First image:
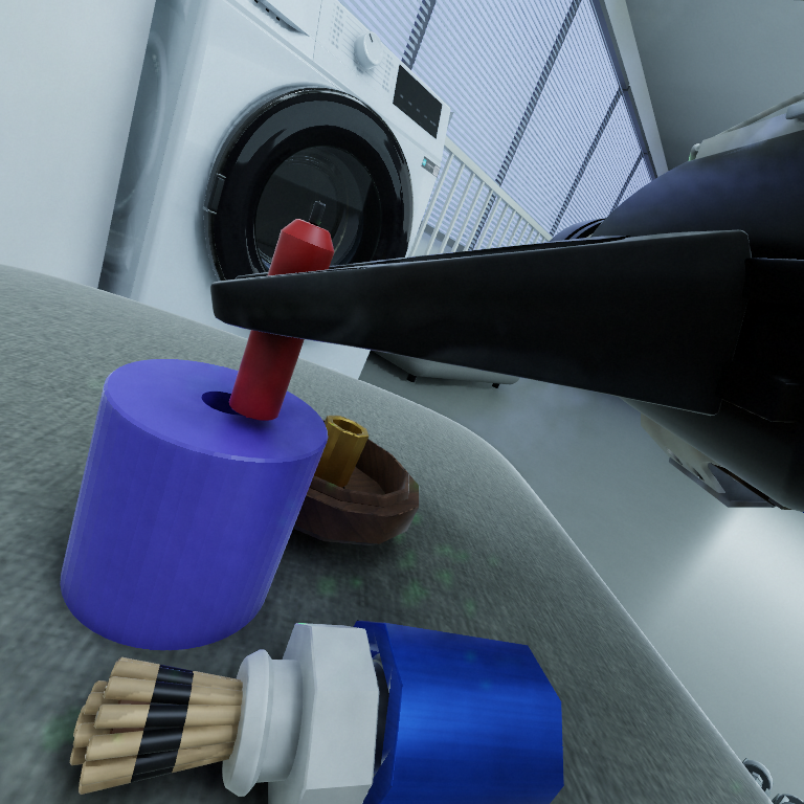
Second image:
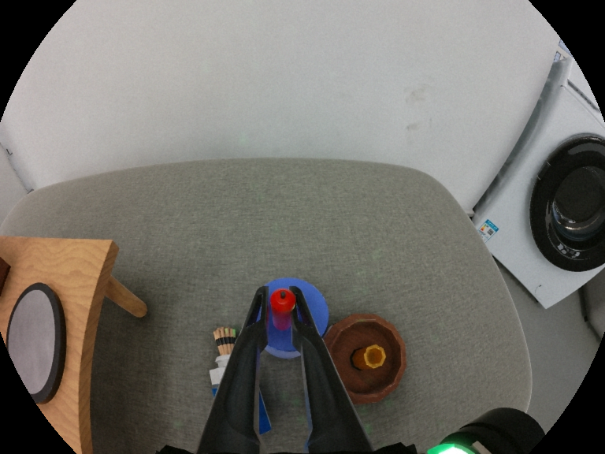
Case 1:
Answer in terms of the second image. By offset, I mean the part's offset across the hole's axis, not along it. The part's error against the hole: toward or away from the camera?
Toward

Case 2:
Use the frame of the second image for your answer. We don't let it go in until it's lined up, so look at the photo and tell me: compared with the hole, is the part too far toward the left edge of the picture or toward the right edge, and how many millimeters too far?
Toward the left edge, 3.2 mm
